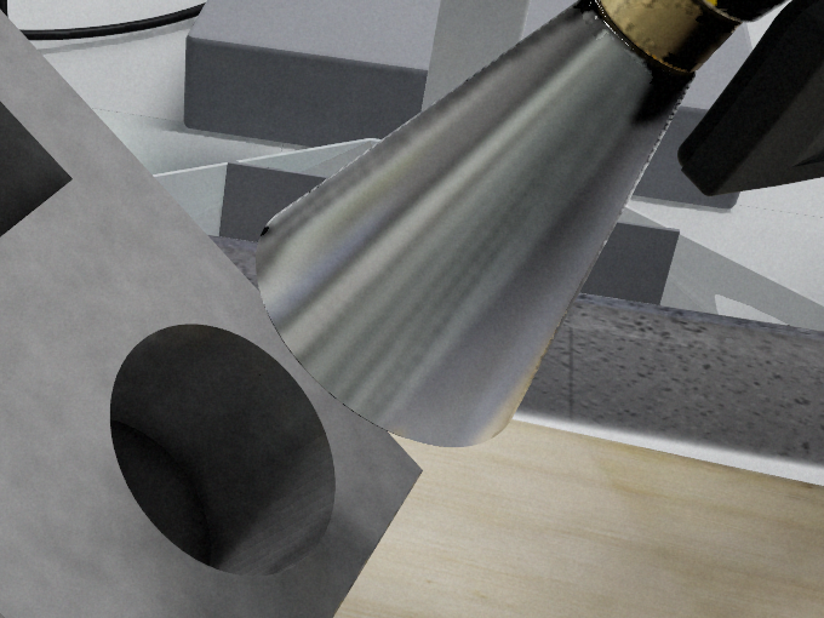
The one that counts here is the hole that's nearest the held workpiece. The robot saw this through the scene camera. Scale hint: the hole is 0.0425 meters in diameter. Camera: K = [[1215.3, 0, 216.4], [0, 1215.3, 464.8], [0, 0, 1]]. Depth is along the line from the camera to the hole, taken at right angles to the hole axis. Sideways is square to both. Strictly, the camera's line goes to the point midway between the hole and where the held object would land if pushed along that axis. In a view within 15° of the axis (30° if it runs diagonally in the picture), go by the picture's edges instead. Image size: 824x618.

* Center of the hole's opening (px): x=228, y=446
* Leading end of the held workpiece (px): x=391, y=318
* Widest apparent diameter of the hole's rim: 272 px
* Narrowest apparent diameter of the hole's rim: 199 px
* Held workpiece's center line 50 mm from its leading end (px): x=659, y=16
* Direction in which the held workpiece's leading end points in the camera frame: [-0.46, 0.54, 0.70]
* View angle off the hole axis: 43°
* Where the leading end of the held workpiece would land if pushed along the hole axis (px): x=226, y=433

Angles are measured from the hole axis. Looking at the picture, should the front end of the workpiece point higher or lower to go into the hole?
higher

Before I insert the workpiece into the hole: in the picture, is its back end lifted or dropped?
Lifted

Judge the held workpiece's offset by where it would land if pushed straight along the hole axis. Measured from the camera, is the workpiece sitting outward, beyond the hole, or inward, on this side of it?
Outward
